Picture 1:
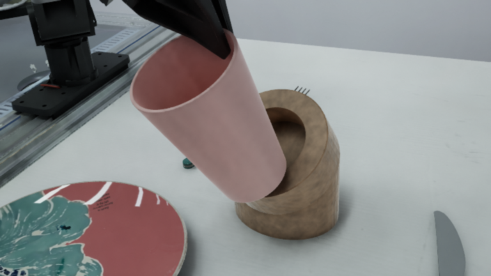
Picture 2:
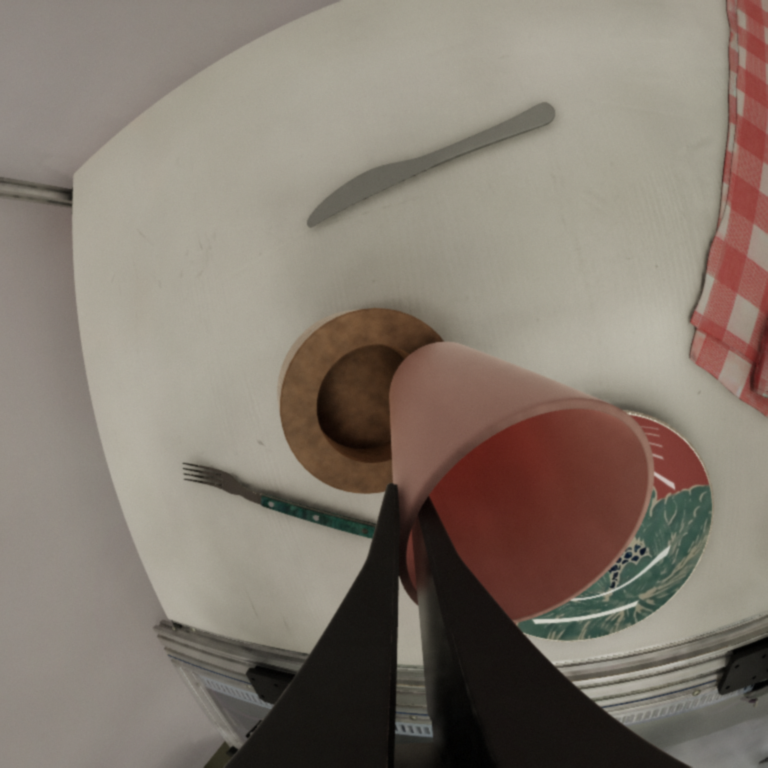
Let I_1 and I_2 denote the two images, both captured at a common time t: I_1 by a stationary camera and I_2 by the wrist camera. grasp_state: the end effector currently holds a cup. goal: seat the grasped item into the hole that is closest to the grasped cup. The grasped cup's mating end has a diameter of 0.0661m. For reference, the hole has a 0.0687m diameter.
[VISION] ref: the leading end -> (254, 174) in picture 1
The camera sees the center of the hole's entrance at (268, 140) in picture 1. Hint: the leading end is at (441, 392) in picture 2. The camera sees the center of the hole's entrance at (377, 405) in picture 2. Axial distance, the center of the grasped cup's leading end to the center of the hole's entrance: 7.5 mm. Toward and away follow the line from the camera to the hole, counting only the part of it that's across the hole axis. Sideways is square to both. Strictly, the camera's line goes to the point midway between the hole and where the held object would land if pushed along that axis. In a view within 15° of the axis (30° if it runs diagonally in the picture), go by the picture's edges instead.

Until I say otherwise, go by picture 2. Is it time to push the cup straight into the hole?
No. Swing the cup's back end 13° toward the top of the picture and 5° further from the camera, pivoting on its leading end. Shift the cup 24 mm toward the bottom of the picture and 28 mm nearer to the camera. Then slide it straight in.
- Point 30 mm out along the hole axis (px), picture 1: (256, 124)
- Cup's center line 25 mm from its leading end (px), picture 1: (241, 156)
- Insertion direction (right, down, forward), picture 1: [0.38, 0.46, 0.80]
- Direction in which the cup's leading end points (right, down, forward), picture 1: [0.42, 0.64, 0.64]
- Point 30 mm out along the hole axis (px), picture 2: (394, 418)
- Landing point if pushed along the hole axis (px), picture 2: (436, 390)
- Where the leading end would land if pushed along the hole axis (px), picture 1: (257, 178)

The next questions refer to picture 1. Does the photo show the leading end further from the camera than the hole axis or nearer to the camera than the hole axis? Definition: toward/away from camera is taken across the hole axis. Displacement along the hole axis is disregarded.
Nearer

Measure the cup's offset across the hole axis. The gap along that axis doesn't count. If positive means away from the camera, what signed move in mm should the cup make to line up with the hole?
+23 mm
